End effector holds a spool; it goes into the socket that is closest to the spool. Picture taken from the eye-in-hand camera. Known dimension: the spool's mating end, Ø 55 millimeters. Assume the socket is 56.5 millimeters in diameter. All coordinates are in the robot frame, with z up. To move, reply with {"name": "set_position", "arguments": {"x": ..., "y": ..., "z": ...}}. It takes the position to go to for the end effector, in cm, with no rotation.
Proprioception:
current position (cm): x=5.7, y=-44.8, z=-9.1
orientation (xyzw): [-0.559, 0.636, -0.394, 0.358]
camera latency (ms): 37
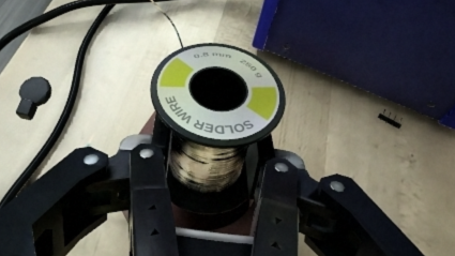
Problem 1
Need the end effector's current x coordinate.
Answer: 5.7
